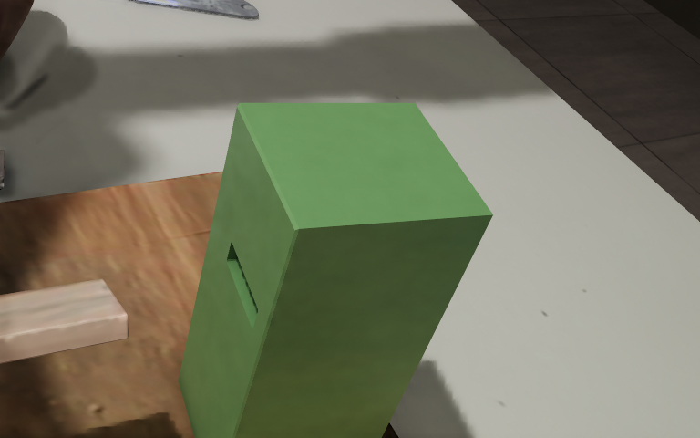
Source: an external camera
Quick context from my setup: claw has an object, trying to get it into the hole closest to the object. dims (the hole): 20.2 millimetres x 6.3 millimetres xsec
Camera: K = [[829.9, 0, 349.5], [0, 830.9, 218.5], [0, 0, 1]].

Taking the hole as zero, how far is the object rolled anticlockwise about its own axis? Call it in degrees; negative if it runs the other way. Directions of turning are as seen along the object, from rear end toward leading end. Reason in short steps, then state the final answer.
Across its leading end, its midline runs from (115, 294) to (116, 319)
Matched to the hole, that would run from (116, 298) to (115, 316)
So it's rolled about 25° anticlockwise
Answer: 25
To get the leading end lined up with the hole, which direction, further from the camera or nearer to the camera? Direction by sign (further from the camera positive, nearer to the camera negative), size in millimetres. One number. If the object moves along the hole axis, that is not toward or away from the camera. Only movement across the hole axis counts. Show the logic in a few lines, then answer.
Leading end at (115, 307), hole at (241, 284)
Gap along the axis ≈ 26.1 mm
Pushed straight in, it lands at (239, 294)
Its miss has a component of 3.5 px further from the camera
Scale that way ≈ 1.49 px/mm
Offset = 3.5 / 1.49 = 2.3 mm
Answer: -2.3
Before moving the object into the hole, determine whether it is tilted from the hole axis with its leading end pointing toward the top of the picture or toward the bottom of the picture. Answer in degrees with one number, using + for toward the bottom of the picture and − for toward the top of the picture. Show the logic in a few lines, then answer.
Leading end at (115, 307)
10 mm back along its center line: (64, 316)
If it were straight, that would be at (64, 312)
The difference has a component of 3.5 px toward the bottom of the picture
At about 5.11 px/mm, that's 3.5 / 5.11 = 0.7 mm
Its rear end leans asin(0.7 / 10) = 4° that way, so its leading end points toward the top of the picture
Answer: -4
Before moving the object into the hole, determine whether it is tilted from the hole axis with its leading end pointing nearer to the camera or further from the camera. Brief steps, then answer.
Leading end at (115, 307)
10 mm back along its center line: (64, 316)
If it were straight, that would be at (64, 312)
The difference has a component of 0.2 px nearer to the camera
At about 0.65 px/mm, that's 0.2 / 0.65 = 0.3 mm
Its rear end leans asin(0.3 / 10) = 2° that way, so its leading end points further from the camera
Answer: Further
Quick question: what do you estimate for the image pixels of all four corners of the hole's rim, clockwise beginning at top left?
(231, 241), (258, 310), (252, 330), (226, 261)
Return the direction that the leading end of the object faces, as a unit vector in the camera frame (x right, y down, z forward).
[0.87, -0.13, 0.48]
